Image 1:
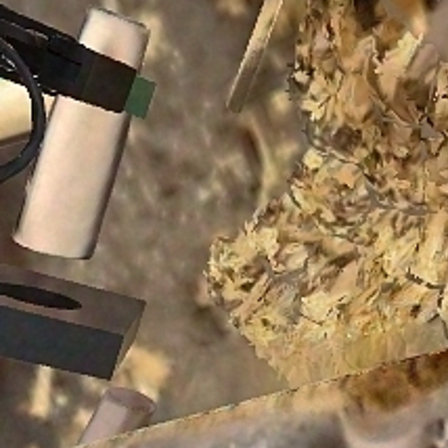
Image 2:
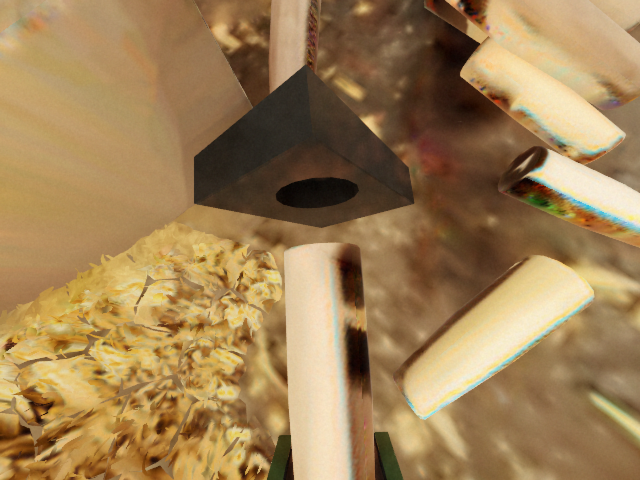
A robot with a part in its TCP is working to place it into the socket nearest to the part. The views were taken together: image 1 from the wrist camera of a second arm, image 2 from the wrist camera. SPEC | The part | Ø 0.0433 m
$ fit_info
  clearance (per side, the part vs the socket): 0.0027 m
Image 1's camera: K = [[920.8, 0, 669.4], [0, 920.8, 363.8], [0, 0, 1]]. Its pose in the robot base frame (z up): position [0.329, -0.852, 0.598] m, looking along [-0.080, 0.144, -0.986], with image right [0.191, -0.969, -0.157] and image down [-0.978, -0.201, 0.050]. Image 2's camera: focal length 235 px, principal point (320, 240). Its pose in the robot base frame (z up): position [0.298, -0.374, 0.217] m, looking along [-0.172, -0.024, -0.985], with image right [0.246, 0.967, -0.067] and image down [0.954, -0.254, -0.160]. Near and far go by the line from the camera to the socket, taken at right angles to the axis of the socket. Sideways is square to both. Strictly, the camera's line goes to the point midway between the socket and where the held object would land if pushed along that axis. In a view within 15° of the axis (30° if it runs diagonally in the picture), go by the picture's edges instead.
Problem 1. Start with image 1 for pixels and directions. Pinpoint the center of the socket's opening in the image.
(37, 296)

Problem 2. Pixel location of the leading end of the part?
(52, 248)

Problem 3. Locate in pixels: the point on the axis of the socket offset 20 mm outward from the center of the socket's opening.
(46, 266)

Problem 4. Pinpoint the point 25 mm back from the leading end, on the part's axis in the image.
(63, 210)

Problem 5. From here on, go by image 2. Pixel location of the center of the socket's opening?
(317, 195)

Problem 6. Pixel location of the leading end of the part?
(322, 249)

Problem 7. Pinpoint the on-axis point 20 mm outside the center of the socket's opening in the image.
(320, 228)

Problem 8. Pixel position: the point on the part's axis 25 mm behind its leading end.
(324, 294)

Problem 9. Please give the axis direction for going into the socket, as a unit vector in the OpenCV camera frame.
[-0.09, -0.98, 0.17]

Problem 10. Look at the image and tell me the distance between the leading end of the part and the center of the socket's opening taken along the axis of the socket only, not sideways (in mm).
32

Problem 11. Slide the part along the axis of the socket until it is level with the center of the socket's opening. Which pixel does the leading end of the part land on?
(316, 195)

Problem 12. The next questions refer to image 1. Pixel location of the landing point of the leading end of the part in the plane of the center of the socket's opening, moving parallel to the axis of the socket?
(38, 296)

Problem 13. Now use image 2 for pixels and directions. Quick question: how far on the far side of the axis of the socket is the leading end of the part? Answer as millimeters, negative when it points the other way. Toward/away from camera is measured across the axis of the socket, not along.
1

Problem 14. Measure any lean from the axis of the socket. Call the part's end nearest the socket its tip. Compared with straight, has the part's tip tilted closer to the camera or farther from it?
Farther from the camera.

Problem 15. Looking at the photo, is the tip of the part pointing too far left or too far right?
It's pointing too far right.

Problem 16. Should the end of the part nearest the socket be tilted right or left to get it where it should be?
left

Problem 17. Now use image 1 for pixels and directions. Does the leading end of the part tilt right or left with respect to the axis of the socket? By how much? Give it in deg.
0°

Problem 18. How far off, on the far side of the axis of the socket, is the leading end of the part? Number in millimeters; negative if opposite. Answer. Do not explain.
0
